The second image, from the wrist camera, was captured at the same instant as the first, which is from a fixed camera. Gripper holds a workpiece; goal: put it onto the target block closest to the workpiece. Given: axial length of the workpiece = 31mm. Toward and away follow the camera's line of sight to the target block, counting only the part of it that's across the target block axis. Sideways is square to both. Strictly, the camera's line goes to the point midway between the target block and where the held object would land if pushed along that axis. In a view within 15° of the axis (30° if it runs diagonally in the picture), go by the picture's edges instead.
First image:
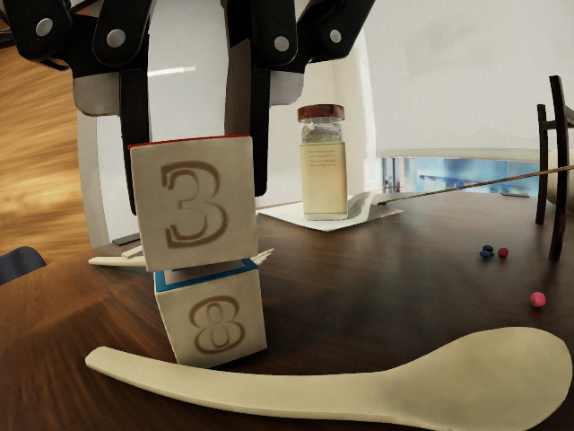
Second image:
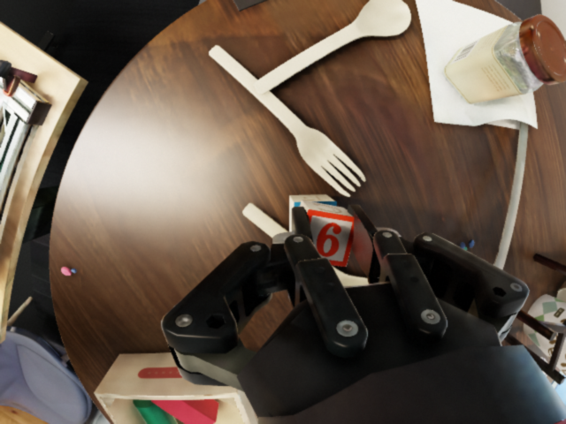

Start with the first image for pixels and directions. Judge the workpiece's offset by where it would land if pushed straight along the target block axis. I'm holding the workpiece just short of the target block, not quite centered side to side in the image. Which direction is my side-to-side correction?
Leftward.

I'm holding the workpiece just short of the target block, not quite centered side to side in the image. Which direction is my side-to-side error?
Rightward.

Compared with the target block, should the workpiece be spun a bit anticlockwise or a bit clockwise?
anticlockwise

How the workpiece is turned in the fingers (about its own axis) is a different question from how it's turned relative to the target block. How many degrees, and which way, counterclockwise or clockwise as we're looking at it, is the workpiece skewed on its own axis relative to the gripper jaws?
12 degrees clockwise

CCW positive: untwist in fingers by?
+12°
